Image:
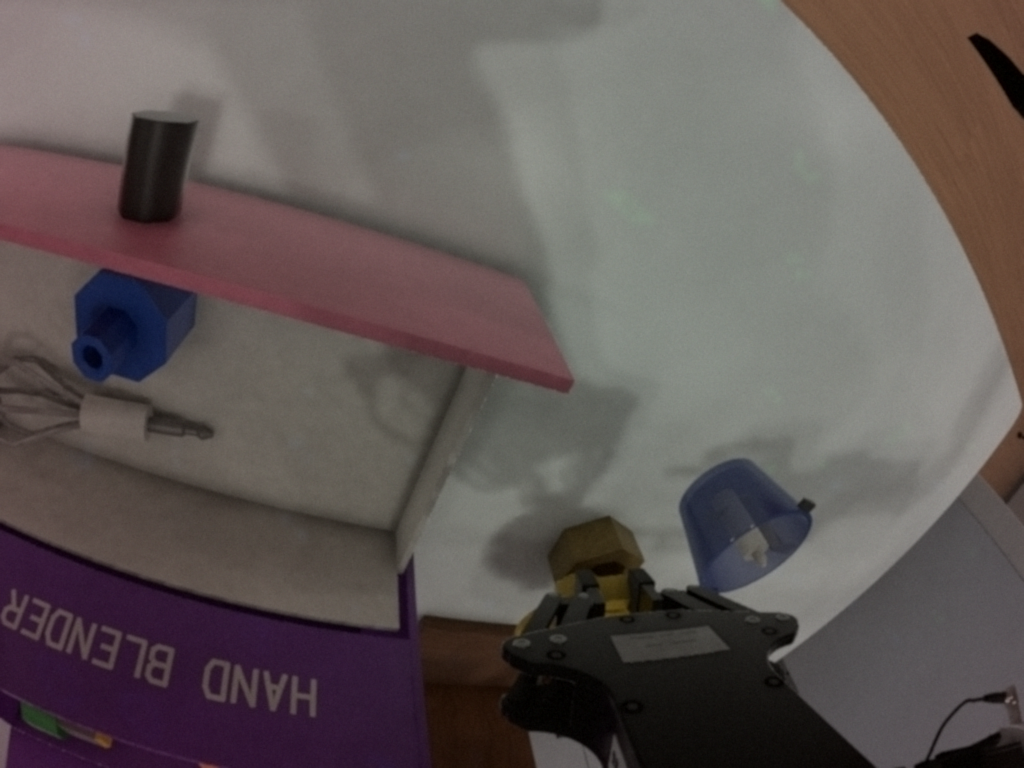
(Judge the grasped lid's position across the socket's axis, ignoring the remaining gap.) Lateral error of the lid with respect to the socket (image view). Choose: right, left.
Left
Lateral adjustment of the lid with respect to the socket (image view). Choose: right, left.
Right
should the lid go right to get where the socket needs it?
yes
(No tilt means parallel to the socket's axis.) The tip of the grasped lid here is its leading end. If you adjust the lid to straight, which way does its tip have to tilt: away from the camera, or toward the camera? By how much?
Toward the camera, 3 degrees
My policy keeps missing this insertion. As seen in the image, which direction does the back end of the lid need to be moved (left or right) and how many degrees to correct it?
Right, 4 degrees
